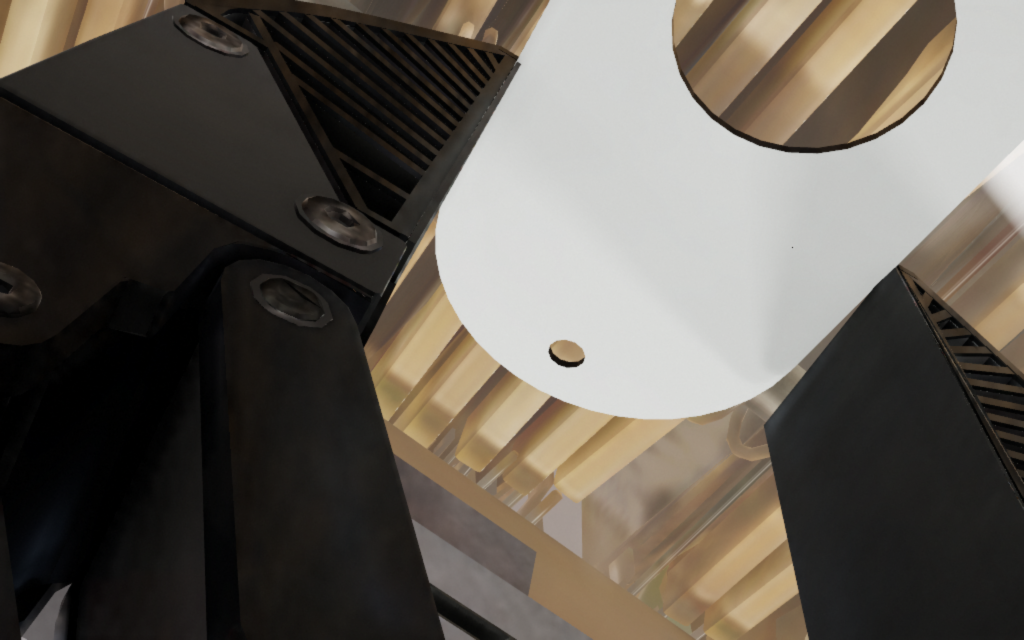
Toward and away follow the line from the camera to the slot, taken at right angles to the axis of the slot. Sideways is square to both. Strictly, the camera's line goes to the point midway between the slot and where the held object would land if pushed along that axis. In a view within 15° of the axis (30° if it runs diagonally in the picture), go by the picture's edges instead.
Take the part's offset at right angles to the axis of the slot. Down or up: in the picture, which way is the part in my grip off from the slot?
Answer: up
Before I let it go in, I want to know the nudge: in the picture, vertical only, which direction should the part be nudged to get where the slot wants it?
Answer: Down
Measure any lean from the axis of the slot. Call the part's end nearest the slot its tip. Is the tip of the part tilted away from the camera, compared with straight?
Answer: Yes
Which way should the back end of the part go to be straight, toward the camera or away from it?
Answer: Away from the camera, by 2°.
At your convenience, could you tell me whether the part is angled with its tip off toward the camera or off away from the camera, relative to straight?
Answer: Away
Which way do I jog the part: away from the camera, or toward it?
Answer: toward
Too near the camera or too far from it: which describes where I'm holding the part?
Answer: Too far from it.
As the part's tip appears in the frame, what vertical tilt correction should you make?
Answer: Tip tilted up
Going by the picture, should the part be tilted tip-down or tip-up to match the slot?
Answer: tip-up
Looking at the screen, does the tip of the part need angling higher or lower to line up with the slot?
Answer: Higher
